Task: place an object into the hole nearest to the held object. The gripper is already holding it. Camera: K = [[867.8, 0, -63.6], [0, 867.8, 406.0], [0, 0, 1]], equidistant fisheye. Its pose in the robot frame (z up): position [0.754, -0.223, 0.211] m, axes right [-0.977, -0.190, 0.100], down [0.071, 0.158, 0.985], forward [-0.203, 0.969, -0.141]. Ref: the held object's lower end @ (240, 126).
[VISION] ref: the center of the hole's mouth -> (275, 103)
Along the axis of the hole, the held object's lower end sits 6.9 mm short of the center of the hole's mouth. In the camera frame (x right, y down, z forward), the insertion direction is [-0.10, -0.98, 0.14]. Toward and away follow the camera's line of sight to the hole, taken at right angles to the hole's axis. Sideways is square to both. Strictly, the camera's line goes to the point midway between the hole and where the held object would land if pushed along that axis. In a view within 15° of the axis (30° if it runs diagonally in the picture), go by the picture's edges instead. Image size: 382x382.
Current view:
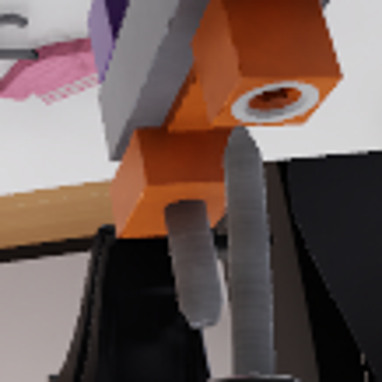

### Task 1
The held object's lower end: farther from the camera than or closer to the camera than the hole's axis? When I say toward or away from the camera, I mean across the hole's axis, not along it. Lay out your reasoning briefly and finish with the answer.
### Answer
Leading end at (240, 126), hole at (275, 103)
Gap along the axis ≈ 6.9 mm
Pushed straight in, it lands at (230, 87)
Its miss has a component of 25.1 px closer to the camera
Scale that way ≈ 2.66 px/mm
Offset = 25.1 / 2.66 = 9.4 mm
Final answer: Closer
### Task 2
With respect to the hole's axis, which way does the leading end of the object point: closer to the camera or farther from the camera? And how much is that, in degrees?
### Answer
5 degrees farther
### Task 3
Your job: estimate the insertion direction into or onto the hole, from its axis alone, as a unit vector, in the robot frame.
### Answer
[0.00, 0.00, -1.00]
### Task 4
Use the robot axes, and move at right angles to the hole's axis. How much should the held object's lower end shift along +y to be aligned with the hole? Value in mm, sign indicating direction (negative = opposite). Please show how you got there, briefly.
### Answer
Move right ≈ 6.5 mm, along [-0.80, -0.60, 0.00]
Move farther from the camera ≈ 9.5 mm, along [-0.60, 0.80, 0.00]
y: 6.5 × -0.6 + 9.5 × 0.8 = 3.7 mm
Final answer: +3.7
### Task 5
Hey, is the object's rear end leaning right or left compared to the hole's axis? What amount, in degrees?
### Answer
7 degrees left
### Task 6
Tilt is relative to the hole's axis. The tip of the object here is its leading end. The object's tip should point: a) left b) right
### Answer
a
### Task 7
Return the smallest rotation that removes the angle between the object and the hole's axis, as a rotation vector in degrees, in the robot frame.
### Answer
[0, -9, 0]
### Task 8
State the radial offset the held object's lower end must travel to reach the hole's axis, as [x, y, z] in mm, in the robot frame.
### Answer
[-10.9, 3.7, 0.0]
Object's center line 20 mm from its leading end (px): (248, 249)
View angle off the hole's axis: 66 degrees
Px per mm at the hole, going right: 5.9
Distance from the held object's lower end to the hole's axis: 11.5 mm
